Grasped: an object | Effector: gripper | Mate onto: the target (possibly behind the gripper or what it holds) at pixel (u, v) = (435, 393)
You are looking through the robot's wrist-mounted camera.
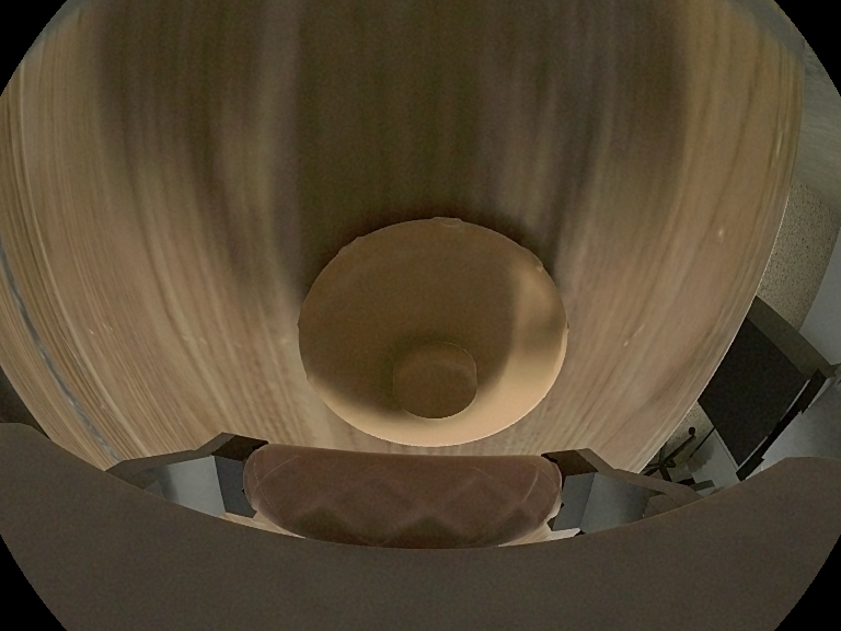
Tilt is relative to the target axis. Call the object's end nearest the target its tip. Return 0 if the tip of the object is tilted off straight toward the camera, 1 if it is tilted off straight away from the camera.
0

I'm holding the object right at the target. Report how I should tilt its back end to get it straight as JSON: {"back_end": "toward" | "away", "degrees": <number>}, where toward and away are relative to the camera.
{"back_end": "toward", "degrees": 31.5}

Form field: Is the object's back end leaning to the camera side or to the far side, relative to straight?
The back end leans 31.5° to the far side.

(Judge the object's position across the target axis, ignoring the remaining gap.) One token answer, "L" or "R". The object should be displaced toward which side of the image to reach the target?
R

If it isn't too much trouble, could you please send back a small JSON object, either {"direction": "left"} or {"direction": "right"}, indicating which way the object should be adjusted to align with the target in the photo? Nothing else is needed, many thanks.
{"direction": "right"}
